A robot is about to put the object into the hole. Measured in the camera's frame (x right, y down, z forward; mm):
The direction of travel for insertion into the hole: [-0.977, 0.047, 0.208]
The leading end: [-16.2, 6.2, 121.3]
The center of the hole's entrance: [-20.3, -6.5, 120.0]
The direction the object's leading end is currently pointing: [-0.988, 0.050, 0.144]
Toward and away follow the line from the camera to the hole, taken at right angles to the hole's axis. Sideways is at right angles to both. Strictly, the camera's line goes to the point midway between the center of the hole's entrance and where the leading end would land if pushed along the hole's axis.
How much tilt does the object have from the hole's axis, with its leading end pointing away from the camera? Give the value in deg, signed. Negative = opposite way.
-3.7

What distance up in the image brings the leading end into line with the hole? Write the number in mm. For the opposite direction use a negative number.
+13

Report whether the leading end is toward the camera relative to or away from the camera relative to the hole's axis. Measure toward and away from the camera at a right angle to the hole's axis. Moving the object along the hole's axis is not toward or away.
Away
